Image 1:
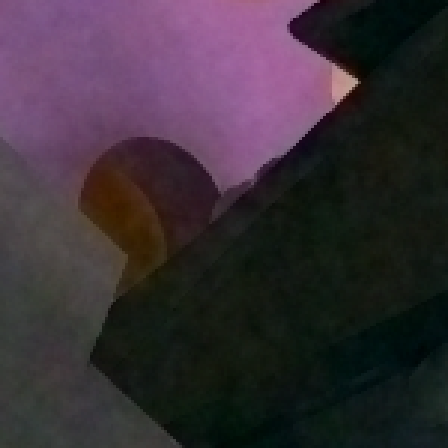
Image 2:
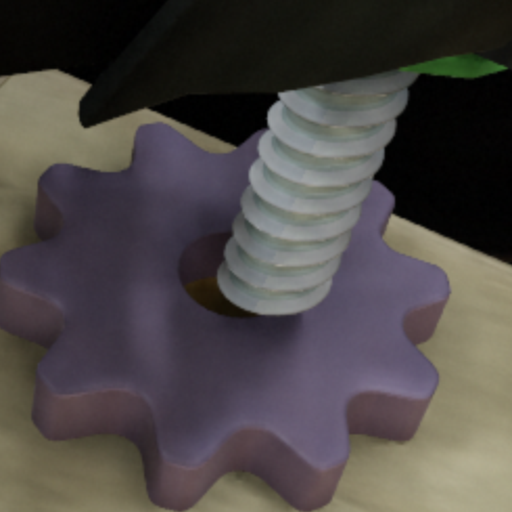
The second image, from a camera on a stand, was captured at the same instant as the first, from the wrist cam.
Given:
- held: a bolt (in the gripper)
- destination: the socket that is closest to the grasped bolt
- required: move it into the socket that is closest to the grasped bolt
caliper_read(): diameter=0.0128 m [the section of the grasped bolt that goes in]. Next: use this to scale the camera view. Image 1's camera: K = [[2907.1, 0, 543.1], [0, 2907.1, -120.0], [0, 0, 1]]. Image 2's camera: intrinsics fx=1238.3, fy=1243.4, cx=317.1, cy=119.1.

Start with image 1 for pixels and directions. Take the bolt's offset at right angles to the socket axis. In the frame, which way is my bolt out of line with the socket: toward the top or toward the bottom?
bottom
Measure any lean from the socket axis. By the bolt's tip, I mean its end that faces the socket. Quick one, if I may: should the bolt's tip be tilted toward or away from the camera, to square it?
Away
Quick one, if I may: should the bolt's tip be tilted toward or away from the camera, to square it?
Away
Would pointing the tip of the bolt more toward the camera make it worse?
Yes
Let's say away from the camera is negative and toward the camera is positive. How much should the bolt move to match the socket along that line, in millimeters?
+4.8 mm
